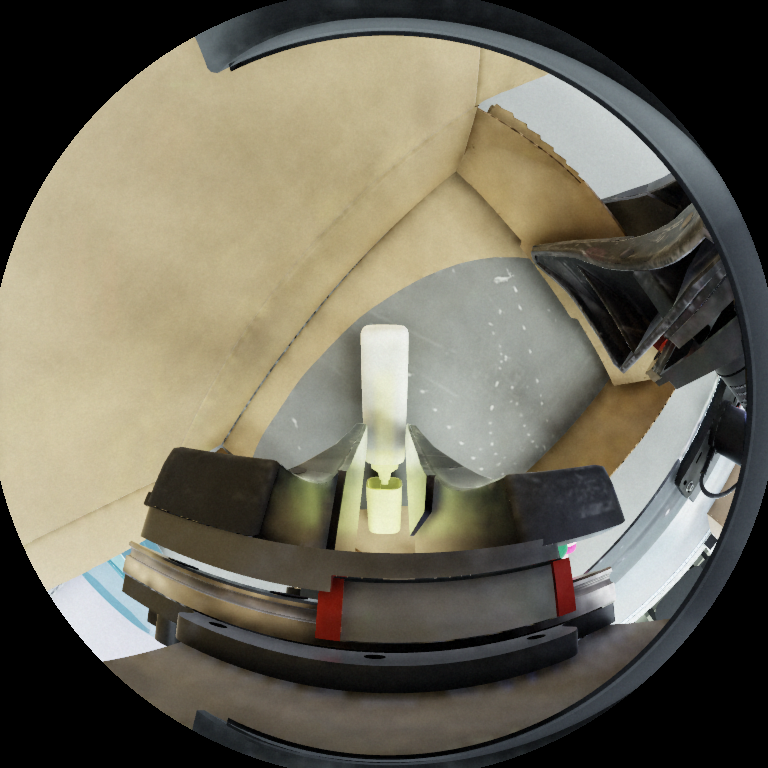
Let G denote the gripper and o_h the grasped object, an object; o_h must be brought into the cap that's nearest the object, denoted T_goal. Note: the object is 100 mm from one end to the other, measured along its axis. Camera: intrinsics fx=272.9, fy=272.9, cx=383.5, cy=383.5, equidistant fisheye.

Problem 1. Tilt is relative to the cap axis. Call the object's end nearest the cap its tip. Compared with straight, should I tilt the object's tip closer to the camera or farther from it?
Closer to the camera.
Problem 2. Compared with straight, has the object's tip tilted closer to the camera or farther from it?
Farther from the camera.
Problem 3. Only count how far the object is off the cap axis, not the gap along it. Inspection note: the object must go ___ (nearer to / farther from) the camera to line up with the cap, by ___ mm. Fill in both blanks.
Farther from, 3.6 mm
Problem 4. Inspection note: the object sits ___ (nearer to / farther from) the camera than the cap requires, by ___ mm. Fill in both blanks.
Nearer to, 3.6 mm
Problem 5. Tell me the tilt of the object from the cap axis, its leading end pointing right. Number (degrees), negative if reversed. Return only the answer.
0
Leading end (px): (384, 483)
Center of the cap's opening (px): (384, 483)
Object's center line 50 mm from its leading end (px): (384, 417)
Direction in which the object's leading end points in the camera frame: [0.00, 0.92, 0.40]
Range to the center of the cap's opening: 18.3 cm
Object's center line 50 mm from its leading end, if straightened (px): (384, 411)
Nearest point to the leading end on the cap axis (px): (384, 480)
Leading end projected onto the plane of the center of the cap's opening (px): (384, 486)
